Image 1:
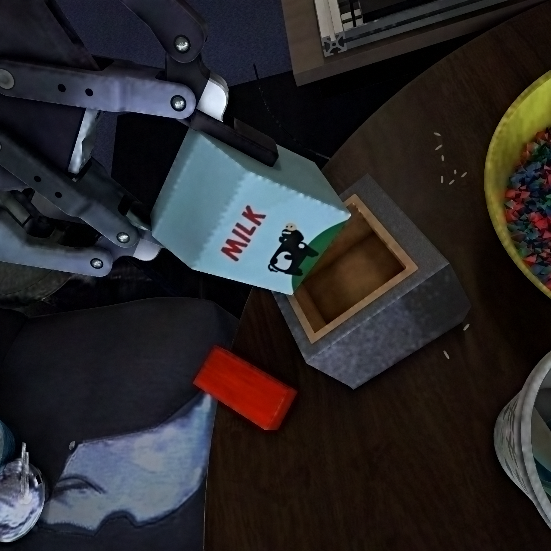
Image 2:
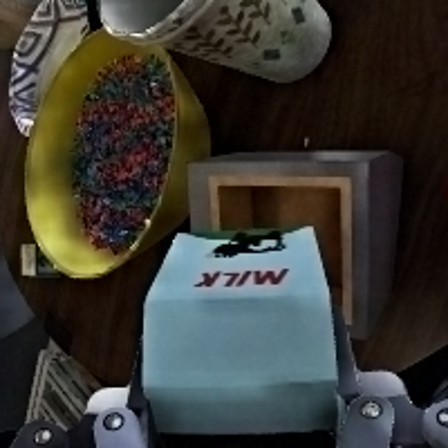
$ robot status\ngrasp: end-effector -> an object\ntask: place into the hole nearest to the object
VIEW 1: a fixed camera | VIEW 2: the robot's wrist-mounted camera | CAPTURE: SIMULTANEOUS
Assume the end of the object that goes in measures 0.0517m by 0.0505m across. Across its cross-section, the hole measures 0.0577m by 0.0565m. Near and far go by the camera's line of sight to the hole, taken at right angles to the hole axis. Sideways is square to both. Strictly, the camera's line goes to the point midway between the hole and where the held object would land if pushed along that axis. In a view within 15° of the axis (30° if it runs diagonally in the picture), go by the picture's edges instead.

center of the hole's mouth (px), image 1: [334, 264]
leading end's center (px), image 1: [303, 227]
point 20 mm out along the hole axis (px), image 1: [318, 247]
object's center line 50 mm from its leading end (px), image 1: [215, 195]
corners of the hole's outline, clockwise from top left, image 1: [275, 261], [353, 201], [406, 267], [314, 333]
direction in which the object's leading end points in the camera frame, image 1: [0.83, 0.23, 0.51]
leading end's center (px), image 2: [249, 289]
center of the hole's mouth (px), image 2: [278, 249]
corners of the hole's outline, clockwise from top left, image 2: [217, 185], [341, 187], [342, 315], [225, 302]
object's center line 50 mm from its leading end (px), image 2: [245, 364]
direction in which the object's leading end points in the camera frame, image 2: [-0.05, -0.28, 0.96]
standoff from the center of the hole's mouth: 29.8 mm
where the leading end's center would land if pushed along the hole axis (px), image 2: [278, 268]
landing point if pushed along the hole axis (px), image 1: [328, 253]
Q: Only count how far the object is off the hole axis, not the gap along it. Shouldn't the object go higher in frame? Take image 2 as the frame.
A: Yes
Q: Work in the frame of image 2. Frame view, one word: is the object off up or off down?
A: down
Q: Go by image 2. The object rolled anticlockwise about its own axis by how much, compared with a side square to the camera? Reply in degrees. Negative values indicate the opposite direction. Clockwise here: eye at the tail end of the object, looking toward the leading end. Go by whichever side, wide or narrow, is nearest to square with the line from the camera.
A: +7
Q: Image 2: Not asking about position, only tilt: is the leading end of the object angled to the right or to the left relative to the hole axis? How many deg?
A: left, 23°
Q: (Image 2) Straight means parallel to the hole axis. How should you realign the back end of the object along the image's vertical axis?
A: Tilt it up
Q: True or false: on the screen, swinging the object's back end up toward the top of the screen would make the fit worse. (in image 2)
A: False
